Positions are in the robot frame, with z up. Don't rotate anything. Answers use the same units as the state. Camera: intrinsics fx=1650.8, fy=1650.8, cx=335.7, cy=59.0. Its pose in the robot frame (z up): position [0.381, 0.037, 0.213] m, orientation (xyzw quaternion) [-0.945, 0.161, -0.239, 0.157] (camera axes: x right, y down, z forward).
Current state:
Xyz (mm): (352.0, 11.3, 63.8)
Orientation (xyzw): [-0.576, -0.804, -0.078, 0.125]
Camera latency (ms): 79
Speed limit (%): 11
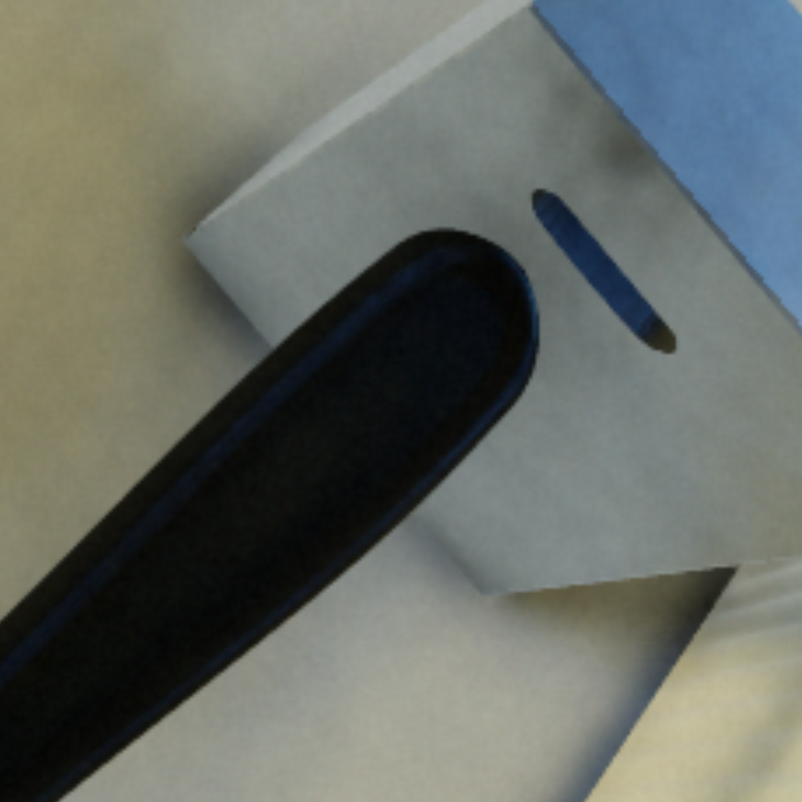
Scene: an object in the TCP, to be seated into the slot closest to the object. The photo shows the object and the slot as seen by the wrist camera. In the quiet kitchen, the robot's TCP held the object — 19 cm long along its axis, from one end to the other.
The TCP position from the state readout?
(352.0, 11.3, 63.8)
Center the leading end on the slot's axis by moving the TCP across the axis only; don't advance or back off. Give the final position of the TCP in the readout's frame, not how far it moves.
(354.6, 5.0, 64.4)
